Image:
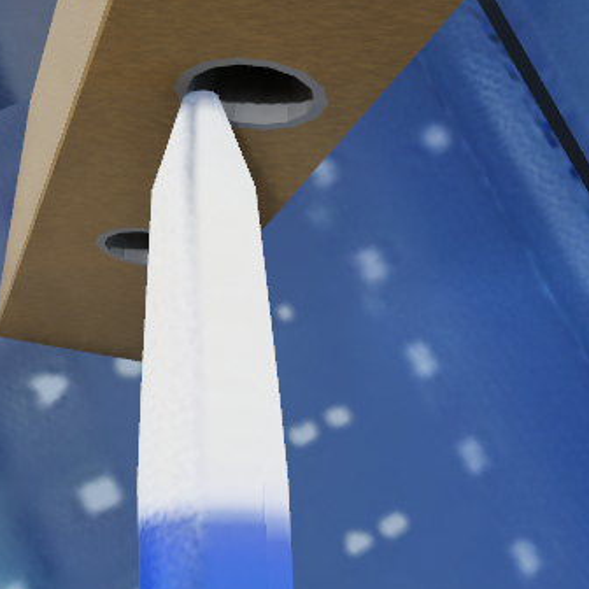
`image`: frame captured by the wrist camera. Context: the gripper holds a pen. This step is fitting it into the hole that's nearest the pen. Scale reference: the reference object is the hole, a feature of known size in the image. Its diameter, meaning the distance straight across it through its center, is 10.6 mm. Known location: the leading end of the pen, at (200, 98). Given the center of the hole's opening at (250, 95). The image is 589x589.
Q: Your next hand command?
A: Tilt the pen's rear end 8° left, pivoting on its leading end. Shift the pen 4.1 mm right. Then guide it straight in.
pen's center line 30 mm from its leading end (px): (211, 453)
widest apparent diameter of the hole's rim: 128 px
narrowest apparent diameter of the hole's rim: 58 px
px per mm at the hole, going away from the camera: 5.6
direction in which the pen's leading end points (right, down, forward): [-0.02, -0.97, 0.23]
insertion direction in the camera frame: [0.13, -0.97, 0.21]

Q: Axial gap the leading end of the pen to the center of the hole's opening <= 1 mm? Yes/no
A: yes
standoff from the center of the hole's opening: 0.6 mm
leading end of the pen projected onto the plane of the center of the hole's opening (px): (201, 91)
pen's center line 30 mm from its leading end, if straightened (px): (155, 451)
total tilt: 8°
